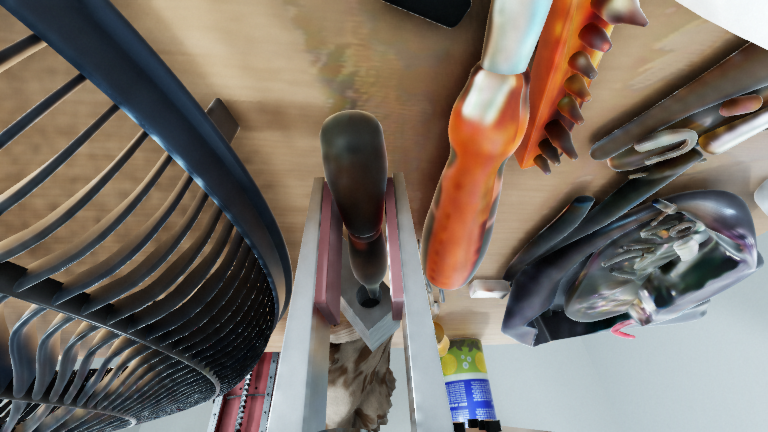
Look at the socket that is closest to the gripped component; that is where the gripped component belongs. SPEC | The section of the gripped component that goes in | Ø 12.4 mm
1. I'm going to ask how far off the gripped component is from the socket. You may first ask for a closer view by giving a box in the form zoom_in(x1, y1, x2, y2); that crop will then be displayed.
zoom_in(310, 240, 410, 340)
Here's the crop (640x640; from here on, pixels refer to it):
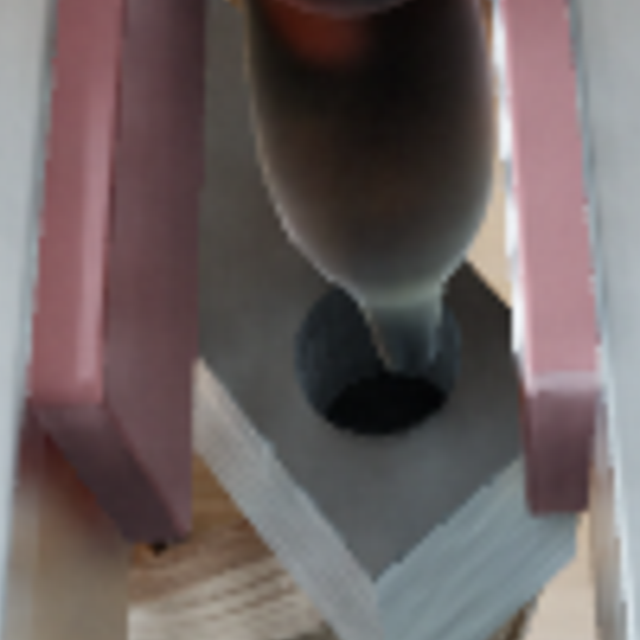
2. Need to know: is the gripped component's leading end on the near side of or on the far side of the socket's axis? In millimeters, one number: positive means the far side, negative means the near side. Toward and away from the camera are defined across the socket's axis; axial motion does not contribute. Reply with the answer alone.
-0.6
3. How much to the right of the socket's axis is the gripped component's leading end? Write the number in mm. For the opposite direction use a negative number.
2.5
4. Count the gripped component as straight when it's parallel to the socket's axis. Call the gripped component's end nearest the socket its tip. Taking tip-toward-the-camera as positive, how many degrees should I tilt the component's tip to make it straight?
-4 degrees
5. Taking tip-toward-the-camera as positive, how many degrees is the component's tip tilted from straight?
4 degrees
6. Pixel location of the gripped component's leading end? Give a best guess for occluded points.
(408, 354)
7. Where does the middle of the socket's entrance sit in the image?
(378, 353)
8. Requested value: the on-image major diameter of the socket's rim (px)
170
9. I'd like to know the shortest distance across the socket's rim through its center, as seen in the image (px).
160
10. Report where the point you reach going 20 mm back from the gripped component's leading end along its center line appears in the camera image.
(392, 236)
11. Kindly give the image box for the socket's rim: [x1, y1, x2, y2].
[293, 274, 463, 436]
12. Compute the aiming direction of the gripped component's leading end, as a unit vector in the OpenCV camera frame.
[0.03, 0.66, 0.75]
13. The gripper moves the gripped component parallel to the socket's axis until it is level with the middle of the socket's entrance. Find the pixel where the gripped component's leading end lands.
(408, 355)
